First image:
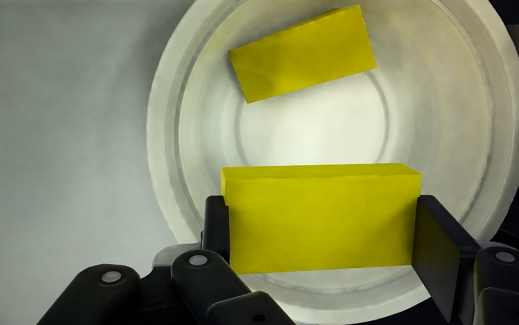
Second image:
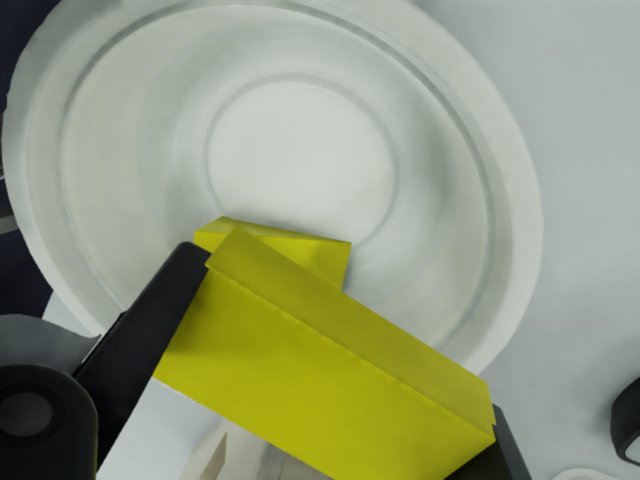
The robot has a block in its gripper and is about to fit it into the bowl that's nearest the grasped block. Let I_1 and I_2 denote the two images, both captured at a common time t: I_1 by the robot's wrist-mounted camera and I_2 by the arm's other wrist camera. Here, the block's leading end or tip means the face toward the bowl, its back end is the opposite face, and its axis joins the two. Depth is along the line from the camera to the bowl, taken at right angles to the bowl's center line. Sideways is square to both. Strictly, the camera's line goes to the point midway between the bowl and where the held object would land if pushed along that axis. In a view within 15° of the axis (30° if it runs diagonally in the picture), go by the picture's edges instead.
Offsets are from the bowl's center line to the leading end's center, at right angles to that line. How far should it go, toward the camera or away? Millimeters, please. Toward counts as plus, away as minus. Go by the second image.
-14.5 mm
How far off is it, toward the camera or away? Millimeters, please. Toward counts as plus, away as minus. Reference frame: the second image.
+14.5 mm
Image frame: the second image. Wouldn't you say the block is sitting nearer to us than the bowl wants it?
Yes
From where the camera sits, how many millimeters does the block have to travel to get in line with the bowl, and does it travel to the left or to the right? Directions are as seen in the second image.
25.0 mm, to the left
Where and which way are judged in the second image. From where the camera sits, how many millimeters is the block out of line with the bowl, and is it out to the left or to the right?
25.0 mm, to the right
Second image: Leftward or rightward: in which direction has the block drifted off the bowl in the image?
Rightward
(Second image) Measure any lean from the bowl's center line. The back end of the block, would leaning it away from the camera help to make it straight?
Yes
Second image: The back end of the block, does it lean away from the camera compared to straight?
No
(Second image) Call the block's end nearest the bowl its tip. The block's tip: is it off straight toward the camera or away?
Away, by 5°.
